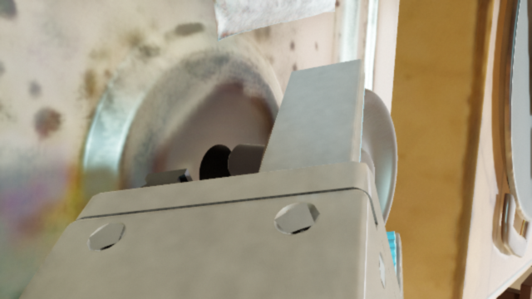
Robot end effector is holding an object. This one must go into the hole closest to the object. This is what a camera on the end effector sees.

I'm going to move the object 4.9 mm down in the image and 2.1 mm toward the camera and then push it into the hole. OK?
Yes. It's already straight, so go ahead.
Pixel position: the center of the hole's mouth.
[217, 170]
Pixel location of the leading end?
[239, 161]
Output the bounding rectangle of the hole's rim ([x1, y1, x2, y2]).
[199, 144, 235, 196]
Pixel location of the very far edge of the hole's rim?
[234, 173]
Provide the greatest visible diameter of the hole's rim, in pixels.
53 px
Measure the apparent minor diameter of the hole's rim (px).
35 px
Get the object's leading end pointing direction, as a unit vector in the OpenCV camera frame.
[-0.79, -0.12, 0.60]
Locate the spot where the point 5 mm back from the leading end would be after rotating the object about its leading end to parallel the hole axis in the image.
[248, 163]
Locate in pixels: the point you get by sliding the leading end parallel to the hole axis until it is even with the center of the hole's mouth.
[223, 159]
